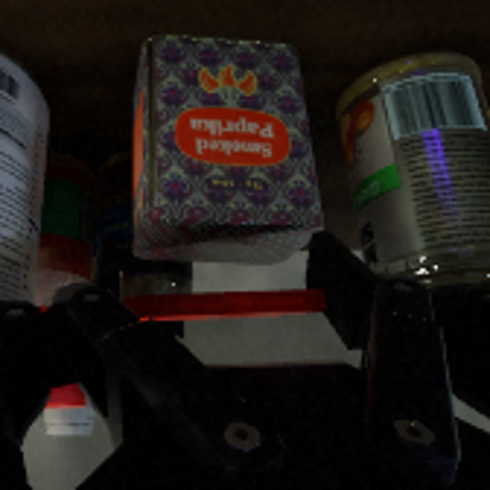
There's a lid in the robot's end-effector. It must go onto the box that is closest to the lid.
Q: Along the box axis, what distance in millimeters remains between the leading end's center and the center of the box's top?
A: 22.7 mm
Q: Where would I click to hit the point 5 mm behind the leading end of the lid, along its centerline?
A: x=214, y=312
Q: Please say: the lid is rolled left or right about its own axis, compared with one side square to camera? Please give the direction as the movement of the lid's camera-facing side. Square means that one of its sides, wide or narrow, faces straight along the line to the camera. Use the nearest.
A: right
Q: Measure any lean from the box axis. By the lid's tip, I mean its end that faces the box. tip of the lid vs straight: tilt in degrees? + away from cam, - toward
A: -11°
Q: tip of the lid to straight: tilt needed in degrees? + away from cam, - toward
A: +11°
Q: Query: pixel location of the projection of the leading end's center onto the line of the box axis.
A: x=225, y=302
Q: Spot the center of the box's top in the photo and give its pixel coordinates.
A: x=221, y=243
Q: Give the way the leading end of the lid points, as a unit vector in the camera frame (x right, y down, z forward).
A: [-0.04, -0.98, 0.19]
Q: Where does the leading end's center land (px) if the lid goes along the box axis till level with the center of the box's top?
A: x=209, y=235
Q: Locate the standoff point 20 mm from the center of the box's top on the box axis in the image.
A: x=225, y=295
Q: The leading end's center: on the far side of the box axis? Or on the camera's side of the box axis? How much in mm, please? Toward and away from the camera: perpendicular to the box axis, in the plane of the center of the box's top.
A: Can't tell exactly from this view: probably between 18.0 mm to the camera's side and 5.0 mm to the camera's side. I'd look again from closer, or from another side.
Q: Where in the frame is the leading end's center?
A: x=213, y=297
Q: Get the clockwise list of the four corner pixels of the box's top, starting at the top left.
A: x=144, y=215, x=332, y=222, x=282, y=264, x=132, y=259
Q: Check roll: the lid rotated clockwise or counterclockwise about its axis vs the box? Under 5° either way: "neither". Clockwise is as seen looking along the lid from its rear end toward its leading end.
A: neither
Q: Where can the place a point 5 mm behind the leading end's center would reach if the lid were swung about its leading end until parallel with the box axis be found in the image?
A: x=213, y=311
